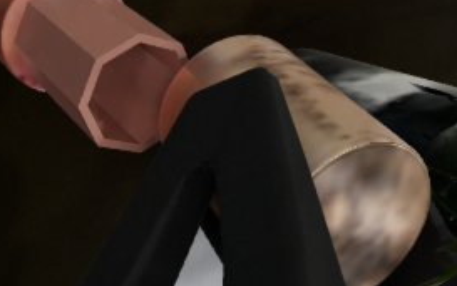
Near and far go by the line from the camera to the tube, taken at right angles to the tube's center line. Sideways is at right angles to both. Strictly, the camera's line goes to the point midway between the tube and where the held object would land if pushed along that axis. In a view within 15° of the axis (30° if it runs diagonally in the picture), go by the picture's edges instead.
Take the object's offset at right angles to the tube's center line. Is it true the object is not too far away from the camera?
No
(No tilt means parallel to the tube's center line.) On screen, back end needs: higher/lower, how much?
Higher, 5°
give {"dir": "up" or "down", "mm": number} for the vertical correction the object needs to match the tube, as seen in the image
{"dir": "down", "mm": 7.5}
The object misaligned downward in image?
No
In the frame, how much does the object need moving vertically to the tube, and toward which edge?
7.5 mm, toward the bottom edge
